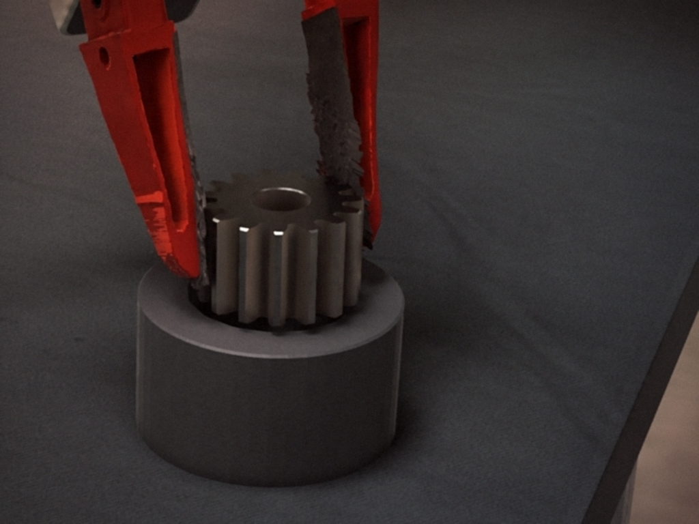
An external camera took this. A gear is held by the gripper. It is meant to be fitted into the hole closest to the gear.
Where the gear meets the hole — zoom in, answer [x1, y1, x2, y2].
[150, 170, 450, 470]
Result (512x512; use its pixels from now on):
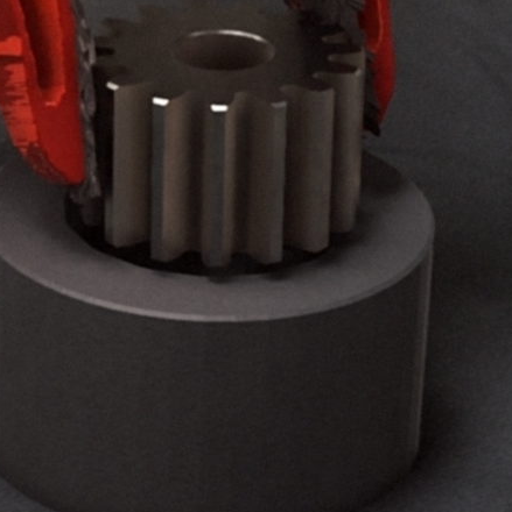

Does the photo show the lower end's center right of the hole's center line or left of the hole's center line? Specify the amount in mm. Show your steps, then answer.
Lower end at (218, 207), hole at (207, 210)
Gap along the axis ≈ 2.0 mm
Pushed straight in, it lands at (217, 219)
Its miss has a component of 10.6 px right
Scale that way ≈ 6.63 px/mm
Offset = 10.6 / 6.63 = 1.6 mm
So: 1.6 mm right

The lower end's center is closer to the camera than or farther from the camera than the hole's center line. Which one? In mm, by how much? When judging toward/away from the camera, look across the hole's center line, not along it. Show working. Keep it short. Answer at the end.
Lower end at (218, 207), hole at (207, 210)
Gap along the axis ≈ 2.0 mm
Pushed straight in, it lands at (217, 219)
Its miss has a component of 8.9 px closer to the camera
Scale that way ≈ 2.96 px/mm
Offset = 8.9 / 2.96 = 3.0 mm
So: 3.0 mm closer

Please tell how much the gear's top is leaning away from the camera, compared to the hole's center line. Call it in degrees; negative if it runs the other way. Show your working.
If it were straight, the gear would be seen about 64° from end-on
It's seen about 65° from end-on
Its top leans 65 - 64 = 1° farther from the camera, so its lower end points closer to the camera
So: 1

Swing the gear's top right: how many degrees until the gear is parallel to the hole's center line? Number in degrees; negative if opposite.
1
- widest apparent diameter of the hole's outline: 287 px
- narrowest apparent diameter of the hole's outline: 128 px
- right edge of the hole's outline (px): (351, 216)
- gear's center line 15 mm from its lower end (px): (220, 115)
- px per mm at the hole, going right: 6.6
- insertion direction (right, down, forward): [-0.06, 0.90, 0.43]
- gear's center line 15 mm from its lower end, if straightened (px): (222, 117)
